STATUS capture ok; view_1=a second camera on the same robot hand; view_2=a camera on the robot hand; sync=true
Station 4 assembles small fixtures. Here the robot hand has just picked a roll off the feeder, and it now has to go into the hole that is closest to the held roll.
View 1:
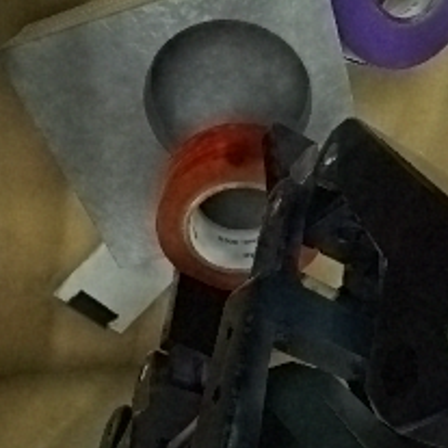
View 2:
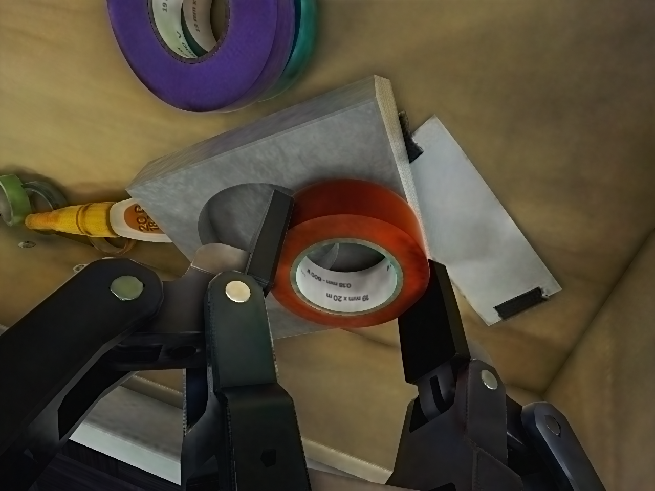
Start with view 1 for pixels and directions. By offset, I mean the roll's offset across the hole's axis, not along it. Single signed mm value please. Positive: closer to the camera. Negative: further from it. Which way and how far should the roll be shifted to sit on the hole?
29

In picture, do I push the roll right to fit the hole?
No
